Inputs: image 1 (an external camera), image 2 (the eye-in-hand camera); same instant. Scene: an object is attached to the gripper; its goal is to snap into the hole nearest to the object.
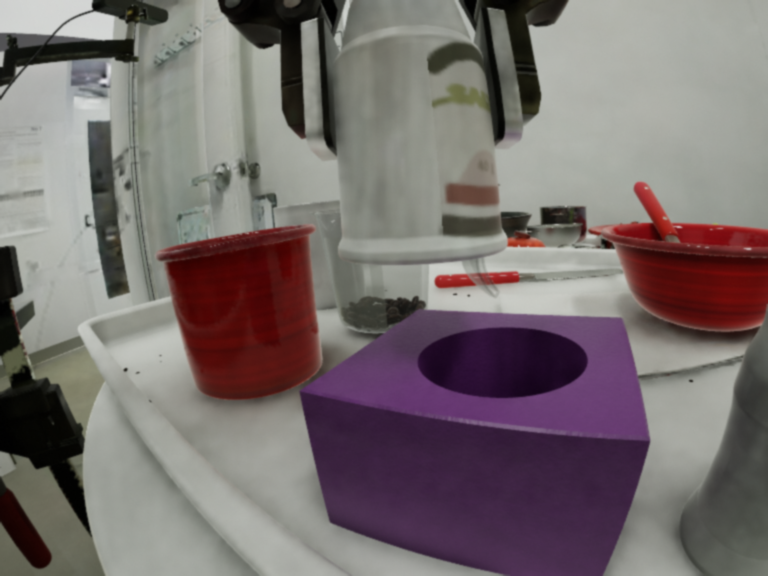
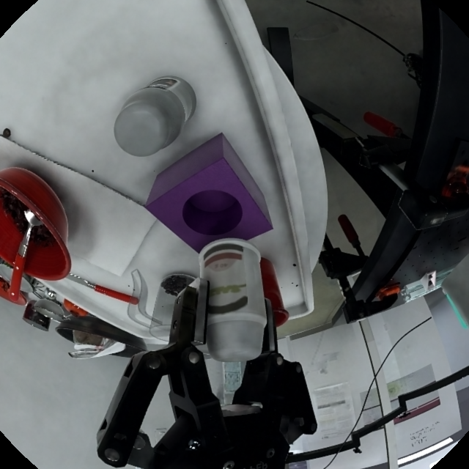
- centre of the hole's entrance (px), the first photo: [502, 355]
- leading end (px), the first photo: [423, 251]
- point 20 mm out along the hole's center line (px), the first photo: [501, 281]
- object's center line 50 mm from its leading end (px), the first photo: [408, 64]
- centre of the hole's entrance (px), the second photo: [212, 214]
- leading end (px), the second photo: [229, 257]
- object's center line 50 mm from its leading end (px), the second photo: [233, 324]
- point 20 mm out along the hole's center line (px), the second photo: [212, 234]
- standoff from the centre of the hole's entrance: 27.9 mm
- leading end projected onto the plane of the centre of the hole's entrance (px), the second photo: [227, 230]
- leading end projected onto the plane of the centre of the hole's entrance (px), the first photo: [430, 350]

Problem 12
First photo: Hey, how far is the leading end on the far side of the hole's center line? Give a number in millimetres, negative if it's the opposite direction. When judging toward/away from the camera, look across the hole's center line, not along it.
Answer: 5.5

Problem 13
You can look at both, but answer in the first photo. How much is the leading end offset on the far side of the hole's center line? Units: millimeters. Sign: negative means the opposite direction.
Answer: 5.5

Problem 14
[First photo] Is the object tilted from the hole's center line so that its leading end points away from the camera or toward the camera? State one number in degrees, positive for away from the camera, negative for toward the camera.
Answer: 0

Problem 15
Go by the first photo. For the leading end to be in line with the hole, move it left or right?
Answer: right

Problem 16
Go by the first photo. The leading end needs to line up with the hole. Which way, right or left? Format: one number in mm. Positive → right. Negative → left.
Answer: 19.7

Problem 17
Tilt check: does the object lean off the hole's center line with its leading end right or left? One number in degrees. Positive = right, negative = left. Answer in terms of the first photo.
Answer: -1
